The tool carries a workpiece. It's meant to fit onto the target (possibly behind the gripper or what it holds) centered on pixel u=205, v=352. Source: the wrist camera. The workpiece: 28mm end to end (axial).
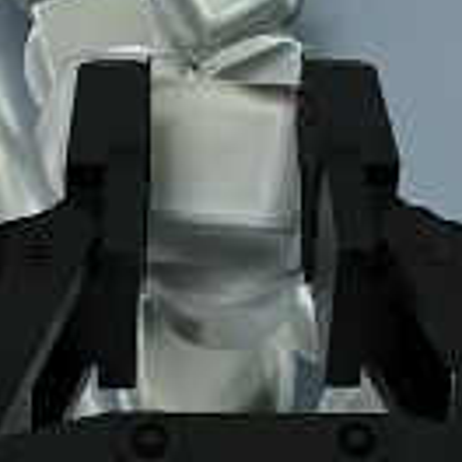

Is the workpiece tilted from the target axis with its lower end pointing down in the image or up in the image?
down
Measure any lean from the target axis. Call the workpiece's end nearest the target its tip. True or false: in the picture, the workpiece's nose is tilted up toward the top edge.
False
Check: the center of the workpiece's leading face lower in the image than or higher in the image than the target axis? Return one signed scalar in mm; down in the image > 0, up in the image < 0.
-2
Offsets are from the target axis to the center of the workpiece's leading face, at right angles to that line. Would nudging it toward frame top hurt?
Yes
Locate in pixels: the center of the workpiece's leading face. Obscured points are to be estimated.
[224, 279]
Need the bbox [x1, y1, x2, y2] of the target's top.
[136, 275, 278, 433]
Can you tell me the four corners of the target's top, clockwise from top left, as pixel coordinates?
[136, 292], [259, 275], [278, 414], [148, 433]
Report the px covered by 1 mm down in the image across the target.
7.7
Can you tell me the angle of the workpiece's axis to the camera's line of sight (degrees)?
30 deg
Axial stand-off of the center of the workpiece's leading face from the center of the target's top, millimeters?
Can't tell exactly when looking along the axis: about 16 to 40 mm. A look from the side would settle it.
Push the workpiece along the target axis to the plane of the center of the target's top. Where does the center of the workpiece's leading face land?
[224, 337]
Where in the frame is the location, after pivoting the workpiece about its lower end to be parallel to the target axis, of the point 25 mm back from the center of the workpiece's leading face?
[223, 216]
